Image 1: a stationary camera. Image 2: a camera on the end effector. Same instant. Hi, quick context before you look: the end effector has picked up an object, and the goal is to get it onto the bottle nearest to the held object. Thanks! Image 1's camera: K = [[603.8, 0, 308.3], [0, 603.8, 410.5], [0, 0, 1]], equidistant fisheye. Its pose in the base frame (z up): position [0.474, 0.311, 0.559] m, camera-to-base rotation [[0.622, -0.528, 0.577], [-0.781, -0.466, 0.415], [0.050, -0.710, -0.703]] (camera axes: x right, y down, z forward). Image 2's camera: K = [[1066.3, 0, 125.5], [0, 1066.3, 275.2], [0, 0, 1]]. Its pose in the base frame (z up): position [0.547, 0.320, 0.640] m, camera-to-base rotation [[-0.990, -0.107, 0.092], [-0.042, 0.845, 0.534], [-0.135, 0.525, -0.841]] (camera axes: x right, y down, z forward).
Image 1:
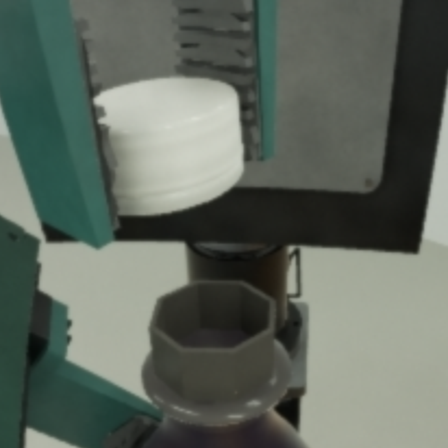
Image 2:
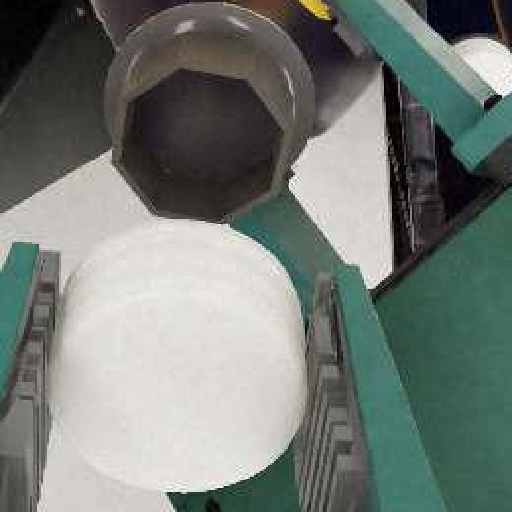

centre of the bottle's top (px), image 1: (213, 312)
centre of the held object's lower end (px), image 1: (160, 177)
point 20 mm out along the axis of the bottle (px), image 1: (209, 238)
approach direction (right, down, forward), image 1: [-0.05, 0.71, 0.70]
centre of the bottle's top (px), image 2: (198, 147)
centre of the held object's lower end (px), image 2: (179, 322)
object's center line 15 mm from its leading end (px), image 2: (176, 383)
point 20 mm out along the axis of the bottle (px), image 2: (188, 202)
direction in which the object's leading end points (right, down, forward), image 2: [0.07, -0.54, 0.84]
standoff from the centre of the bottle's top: 3.1 cm
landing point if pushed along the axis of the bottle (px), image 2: (195, 223)
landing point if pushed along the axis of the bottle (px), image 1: (171, 291)
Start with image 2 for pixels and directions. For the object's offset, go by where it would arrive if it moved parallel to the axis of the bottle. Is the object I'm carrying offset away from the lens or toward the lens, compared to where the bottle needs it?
It's offset away from the lens.
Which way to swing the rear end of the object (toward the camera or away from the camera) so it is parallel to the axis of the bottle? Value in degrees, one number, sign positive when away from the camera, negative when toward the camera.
-0.5
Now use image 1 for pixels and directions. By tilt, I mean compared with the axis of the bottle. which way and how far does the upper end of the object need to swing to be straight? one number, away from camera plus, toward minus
+1.7°
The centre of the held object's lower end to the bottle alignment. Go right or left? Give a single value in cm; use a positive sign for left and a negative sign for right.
-1.0
